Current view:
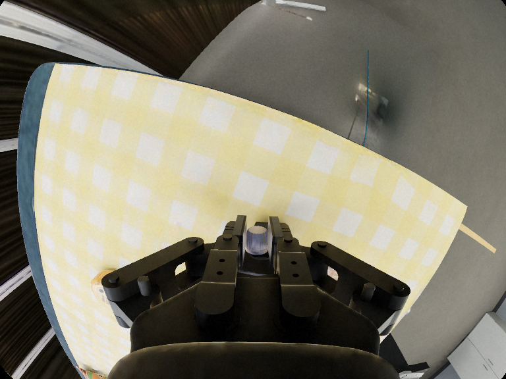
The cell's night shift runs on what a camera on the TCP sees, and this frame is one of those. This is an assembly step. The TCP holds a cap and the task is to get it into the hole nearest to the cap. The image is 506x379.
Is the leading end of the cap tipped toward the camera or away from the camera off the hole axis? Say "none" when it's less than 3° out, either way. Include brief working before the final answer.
If it were straight, the cap would be seen about 60° from end-on
It's seen about 60° from end-on
Its back end leans 60 - 60 = 0°
Answer: none

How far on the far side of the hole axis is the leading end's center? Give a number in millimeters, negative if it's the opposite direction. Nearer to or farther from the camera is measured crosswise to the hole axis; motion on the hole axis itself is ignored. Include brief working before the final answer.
Leading end at [256, 249], hole at [261, 252]
Gap along the axis ≈ 1.7 mm
Pushed straight in, it lands at [256, 250]
Its miss has a component of 1.2 px away from the camera
Scale that way ≈ 0.67 px/mm
Offset = 1.2 / 0.67 = 1.8 mm
Answer: 1.8

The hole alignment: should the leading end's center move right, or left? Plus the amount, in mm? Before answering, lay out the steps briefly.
Leading end at [256, 249], hole at [261, 252]
Gap along the axis ≈ 1.7 mm
Pushed straight in, it lands at [256, 250]
Its miss has a component of 5.2 px left
Scale that way ≈ 1.32 px/mm
Offset = 5.2 / 1.32 = 3.9 mm
Answer: Right, 3.9 mm
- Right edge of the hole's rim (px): [273, 252]
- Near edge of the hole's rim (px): [261, 258]
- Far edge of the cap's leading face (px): [256, 243]
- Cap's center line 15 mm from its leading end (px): [257, 231]
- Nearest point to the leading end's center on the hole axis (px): [261, 250]
